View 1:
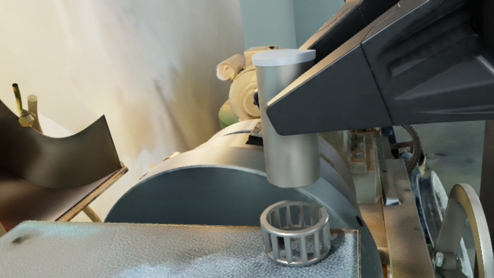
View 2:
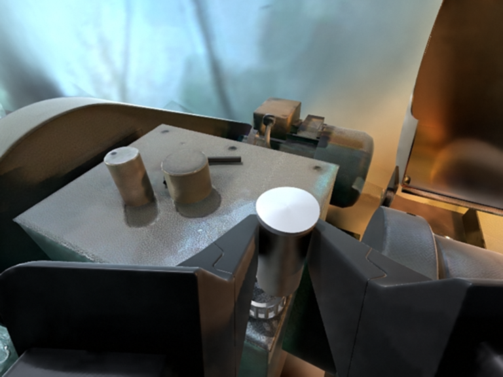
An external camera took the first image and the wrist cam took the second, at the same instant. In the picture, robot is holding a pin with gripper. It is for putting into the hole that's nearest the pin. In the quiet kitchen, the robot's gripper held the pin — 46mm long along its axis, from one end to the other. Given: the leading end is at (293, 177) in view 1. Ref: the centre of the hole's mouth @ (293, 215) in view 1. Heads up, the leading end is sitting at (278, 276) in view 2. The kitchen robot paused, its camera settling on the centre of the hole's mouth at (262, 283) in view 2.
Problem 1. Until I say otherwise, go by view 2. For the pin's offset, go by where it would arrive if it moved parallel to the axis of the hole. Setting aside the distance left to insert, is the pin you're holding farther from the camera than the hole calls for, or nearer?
Nearer
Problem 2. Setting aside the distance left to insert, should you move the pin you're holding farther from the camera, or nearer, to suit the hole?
Farther
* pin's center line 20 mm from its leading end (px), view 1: (289, 125)
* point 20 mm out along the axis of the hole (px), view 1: (289, 164)
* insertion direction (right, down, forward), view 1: [0.12, 0.94, 0.33]
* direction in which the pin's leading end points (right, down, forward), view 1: [0.11, 0.94, 0.31]
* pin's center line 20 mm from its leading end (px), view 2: (281, 250)
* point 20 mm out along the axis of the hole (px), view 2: (262, 260)
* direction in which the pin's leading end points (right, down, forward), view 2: [0.00, 0.75, 0.66]
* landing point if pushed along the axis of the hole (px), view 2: (277, 289)
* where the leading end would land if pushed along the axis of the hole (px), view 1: (296, 204)
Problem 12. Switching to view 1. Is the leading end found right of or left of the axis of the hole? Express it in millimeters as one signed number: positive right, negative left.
1.3
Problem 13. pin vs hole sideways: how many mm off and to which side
1.3 mm, right
